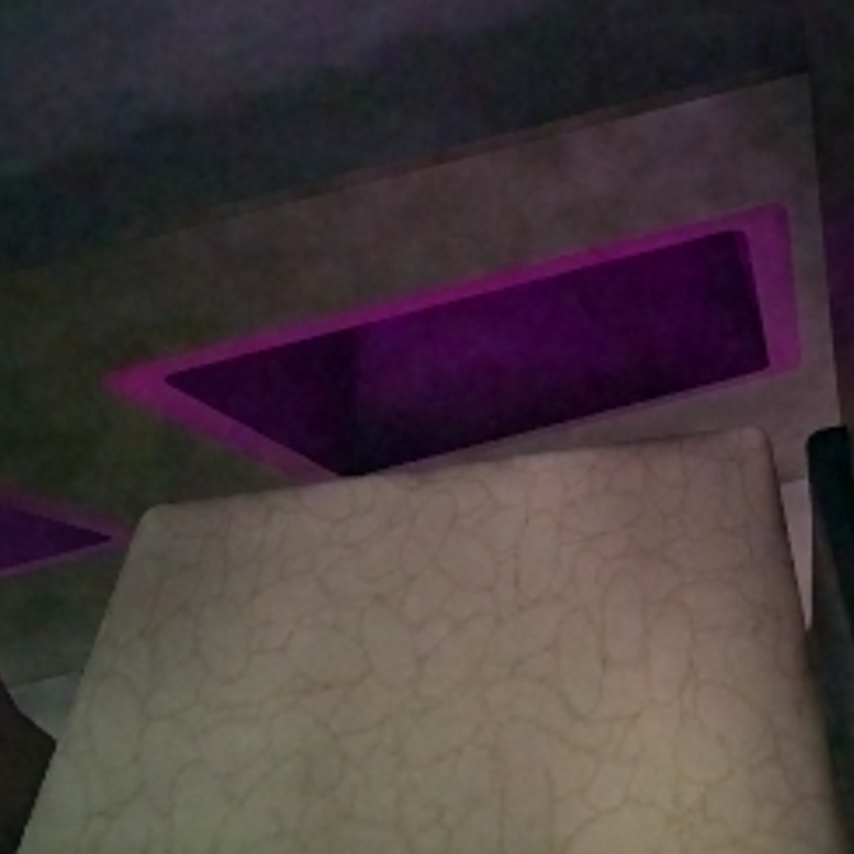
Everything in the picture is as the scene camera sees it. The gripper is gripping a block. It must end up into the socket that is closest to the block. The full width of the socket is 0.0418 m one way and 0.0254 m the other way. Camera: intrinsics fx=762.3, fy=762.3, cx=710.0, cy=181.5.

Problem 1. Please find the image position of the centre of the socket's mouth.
(514,372)
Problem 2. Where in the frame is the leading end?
(501,520)
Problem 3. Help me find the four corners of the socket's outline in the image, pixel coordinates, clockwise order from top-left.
(155,377), (745,225), (770,368), (345,479)
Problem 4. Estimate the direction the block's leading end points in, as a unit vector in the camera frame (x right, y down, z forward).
[-0.13, -0.72, 0.68]
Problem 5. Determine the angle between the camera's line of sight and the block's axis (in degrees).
70°
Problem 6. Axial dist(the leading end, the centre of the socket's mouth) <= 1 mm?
No
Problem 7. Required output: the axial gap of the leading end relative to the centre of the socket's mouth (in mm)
11.6 mm
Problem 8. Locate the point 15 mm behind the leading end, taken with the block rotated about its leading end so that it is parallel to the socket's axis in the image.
(513,777)
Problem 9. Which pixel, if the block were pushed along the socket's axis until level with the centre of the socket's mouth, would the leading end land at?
(495,372)
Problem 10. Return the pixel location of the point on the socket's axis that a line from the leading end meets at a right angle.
(523,518)
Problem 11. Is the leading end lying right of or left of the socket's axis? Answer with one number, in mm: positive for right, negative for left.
-1.5
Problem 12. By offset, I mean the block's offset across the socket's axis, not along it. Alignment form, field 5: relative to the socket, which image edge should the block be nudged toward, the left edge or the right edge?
Right edge
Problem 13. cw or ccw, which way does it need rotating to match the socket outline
ccw
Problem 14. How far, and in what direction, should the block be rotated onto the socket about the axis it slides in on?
7 degrees counterclockwise
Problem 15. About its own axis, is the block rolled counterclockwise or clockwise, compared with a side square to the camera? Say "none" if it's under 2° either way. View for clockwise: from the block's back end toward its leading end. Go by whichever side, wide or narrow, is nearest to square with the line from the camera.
Counterclockwise
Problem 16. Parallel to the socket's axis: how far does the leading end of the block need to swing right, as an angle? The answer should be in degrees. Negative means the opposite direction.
-6
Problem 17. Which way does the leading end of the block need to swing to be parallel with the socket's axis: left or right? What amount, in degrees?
Left, 6°
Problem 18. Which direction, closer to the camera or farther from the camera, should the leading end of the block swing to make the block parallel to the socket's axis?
Closer
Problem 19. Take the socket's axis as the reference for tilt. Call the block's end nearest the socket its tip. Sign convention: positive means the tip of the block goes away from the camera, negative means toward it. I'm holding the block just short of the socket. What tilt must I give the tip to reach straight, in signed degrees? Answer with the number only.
-4
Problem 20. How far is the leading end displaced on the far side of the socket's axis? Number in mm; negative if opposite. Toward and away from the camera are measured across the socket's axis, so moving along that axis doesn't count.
-0.4
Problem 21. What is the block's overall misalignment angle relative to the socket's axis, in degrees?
7°
